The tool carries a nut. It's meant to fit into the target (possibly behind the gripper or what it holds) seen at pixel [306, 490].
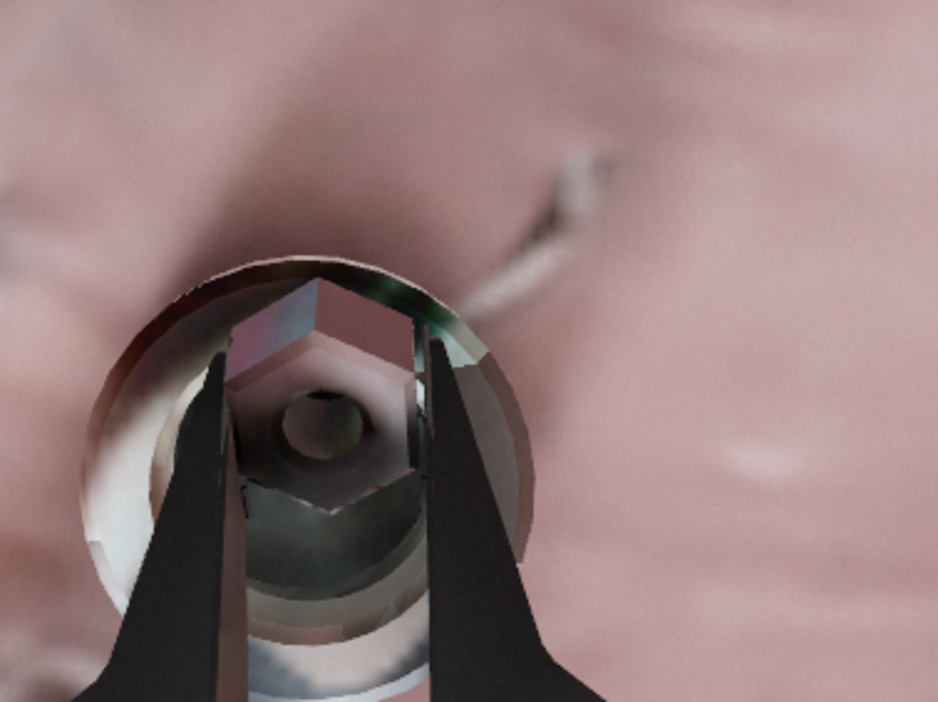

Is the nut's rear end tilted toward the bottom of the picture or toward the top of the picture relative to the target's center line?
Down
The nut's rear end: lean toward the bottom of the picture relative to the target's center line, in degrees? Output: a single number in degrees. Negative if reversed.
+23.7
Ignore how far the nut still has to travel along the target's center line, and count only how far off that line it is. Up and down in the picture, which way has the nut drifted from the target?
Up
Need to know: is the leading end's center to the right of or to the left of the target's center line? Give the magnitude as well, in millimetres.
Right, 2 mm
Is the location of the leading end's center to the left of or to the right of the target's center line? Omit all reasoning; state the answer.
Right
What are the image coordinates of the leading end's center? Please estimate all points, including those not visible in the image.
(326, 362)
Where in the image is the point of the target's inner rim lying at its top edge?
(306, 336)
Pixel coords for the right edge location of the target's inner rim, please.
(461, 491)
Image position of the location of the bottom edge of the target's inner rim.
(306, 642)
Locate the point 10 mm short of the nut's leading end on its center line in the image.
(322, 431)
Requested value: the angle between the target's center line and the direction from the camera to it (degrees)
10.5 deg
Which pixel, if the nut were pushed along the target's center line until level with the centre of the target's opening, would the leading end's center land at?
(326, 354)
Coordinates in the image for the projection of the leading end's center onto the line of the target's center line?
(304, 505)
